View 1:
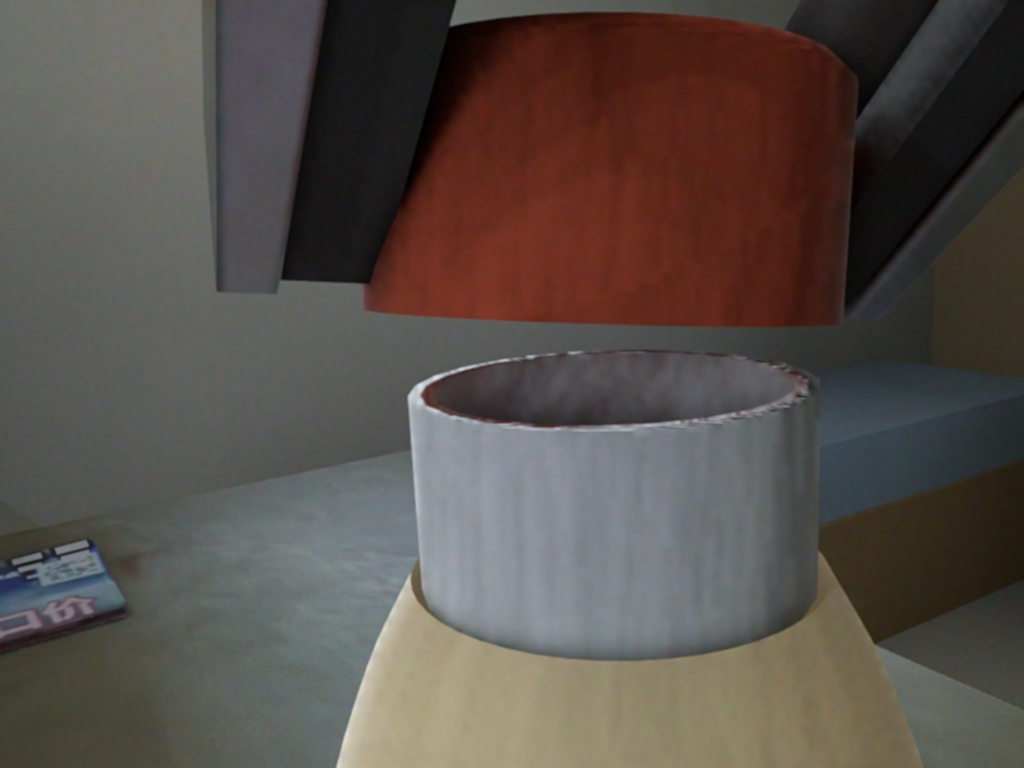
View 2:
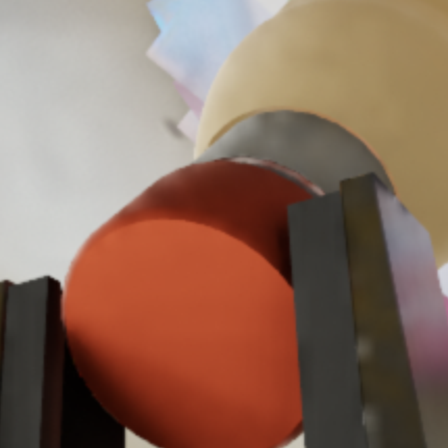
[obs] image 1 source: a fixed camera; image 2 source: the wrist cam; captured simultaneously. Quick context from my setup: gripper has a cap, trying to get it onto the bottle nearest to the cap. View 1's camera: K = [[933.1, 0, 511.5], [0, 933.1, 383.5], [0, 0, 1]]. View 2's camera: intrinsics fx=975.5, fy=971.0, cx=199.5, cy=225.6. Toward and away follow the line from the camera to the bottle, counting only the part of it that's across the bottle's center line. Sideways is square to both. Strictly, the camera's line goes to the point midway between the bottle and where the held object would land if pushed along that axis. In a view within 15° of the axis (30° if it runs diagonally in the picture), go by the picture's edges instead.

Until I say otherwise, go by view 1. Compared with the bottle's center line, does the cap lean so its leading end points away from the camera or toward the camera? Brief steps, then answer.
If it were straight, the cap would be seen about 83° from end-on
It's seen about 88° from end-on
Its tail end leans 88 - 83 = 5° away from the camera, so its leading end points toward the camera
Final answer: Toward

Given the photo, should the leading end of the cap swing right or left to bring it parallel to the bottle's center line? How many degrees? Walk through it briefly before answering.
Leading end at (597, 314)
20 mm back along its center line: (605, 75)
If it were straight, that would be at (589, 71)
The difference has a component of 15.9 px right
At about 12.12 px/mm, that's 15.9 / 12.12 = 1.3 mm
Its tail end leans asin(1.3 / 20) = 4° that way, so its leading end points left
Final answer: Right, 4°

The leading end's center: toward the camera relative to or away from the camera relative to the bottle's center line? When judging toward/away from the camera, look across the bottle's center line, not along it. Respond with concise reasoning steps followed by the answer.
View 1: leading end at (597, 314), bottle at (610, 382)
View 2: leading end at (234, 284), bottle at (256, 255)
Let g be the gap along the axis, d the offset away from view 1's camera, and s the offset to the right in view 1
s ≈ -1.0 mm
In view 1 it looks 5.9 mm out along the axis: 0.98 g + 0.19 d = 5.9
In view 2 it looks 5.6 mm out along the axis: 0.6 g - 0.69 d - 0.41 s = 5.6
Solving: g = 6.4 mm, d = -2.0 mm
Final answer: Toward

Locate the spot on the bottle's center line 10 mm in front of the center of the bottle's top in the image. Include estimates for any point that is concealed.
(607, 269)

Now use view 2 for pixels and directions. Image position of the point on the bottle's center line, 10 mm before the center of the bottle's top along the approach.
(231, 286)

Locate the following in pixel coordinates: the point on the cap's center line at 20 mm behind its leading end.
(185, 345)

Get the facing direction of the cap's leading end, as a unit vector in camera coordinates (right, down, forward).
[0.36, -0.37, 0.86]

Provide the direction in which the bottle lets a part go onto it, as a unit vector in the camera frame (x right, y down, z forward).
[0.43, -0.43, 0.79]

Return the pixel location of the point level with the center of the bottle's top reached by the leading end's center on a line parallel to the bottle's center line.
(250, 264)

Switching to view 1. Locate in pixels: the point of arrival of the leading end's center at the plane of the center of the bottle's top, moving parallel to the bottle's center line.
(599, 386)
